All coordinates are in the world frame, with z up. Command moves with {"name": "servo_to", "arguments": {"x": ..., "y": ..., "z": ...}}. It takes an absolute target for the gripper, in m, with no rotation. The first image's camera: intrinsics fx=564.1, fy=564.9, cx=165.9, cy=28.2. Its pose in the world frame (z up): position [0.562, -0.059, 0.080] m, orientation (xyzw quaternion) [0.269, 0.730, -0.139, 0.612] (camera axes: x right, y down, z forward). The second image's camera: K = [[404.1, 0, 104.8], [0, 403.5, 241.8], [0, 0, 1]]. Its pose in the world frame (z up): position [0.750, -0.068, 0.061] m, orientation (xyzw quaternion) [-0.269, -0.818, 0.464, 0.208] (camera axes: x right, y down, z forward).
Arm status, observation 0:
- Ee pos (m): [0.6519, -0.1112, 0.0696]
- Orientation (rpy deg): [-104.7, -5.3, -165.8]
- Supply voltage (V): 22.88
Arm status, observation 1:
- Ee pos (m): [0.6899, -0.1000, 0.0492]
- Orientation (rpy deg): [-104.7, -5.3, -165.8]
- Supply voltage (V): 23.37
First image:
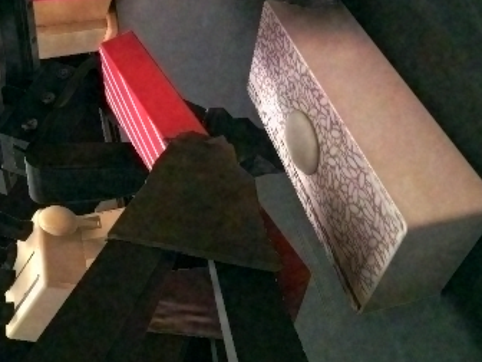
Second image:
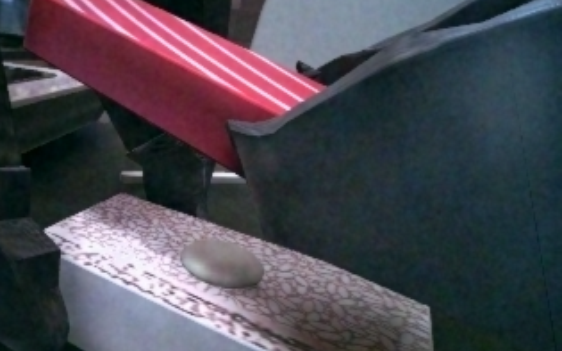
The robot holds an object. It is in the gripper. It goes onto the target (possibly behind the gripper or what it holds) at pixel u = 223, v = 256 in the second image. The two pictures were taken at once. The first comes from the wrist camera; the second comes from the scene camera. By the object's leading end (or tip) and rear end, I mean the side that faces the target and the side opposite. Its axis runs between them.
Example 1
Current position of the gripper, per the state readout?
[0.6899, -0.1000, 0.0492]
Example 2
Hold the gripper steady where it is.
{"name": "servo_to", "arguments": {"x": 0.6899, "y": -0.1000, "z": 0.0492}}
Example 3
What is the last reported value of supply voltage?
23.37 V
